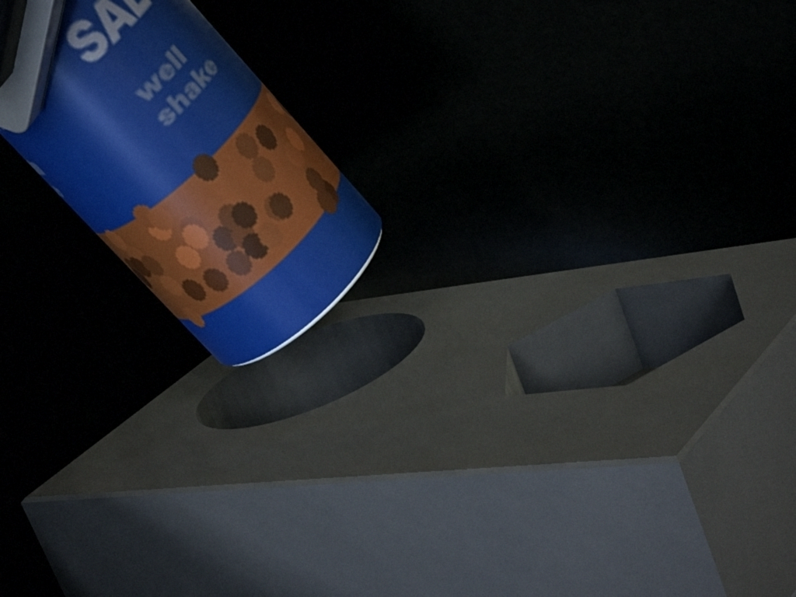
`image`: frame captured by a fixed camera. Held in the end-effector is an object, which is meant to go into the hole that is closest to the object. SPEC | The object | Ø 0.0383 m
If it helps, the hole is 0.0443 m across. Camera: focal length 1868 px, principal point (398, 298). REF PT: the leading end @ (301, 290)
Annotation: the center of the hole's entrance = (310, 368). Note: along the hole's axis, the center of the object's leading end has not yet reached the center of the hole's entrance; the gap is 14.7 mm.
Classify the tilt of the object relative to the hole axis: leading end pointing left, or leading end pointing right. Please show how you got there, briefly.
Leading end at (301, 290)
50 mm back along its center line: (110, 82)
If it were straight, that would be at (193, 27)
The difference has a component of 97.8 px left
At about 5.93 px/mm, that's 97.8 / 5.93 = 16.5 mm
Its back end leans asin(16.5 / 50) = 19° that way, so its leading end points right
=> right
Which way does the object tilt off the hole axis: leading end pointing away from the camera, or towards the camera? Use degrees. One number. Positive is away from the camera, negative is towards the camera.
4
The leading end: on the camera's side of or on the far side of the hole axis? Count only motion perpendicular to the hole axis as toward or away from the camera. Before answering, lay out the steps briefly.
Leading end at (301, 290), hole at (310, 368)
Gap along the axis ≈ 14.7 mm
Pushed straight in, it lands at (331, 363)
Its miss has a component of 3.2 px towards the camera
Scale that way ≈ 1.66 px/mm
Offset = 3.2 / 1.66 = 1.9 mm
=> camera's side
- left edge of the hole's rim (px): (195, 416)
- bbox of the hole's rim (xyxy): [195, 313, 424, 429]
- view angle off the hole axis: 73°
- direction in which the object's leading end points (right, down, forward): [0.63, 0.70, 0.35]
